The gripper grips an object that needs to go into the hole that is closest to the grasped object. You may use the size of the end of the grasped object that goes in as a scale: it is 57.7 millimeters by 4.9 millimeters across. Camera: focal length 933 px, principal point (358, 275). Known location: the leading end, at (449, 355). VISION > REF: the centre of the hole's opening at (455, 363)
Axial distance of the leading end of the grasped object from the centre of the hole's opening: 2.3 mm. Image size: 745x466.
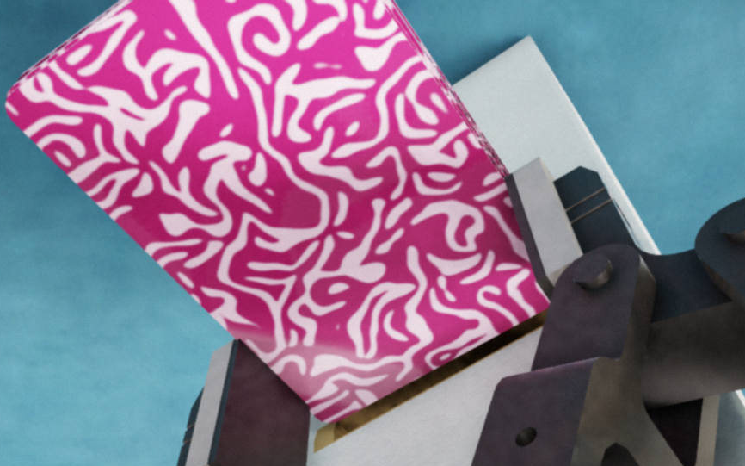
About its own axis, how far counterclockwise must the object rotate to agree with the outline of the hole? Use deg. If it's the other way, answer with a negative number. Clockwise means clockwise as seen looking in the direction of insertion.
1
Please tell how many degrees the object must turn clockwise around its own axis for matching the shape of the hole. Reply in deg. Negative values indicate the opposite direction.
-1
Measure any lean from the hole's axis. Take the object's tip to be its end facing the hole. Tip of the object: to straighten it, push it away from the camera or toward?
Toward
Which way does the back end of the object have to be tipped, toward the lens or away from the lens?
Away from the lens
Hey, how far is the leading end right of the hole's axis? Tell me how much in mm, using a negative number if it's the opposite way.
0.1
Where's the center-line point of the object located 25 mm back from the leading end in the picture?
(378, 270)
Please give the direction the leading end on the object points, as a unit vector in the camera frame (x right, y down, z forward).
[0.56, 0.65, 0.51]
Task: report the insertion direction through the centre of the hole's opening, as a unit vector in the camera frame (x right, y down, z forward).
[0.58, 0.68, 0.45]
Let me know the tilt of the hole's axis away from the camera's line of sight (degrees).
55
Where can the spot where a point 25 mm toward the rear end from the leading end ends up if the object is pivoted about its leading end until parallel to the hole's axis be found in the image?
(375, 267)
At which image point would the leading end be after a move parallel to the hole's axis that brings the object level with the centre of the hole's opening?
(455, 363)
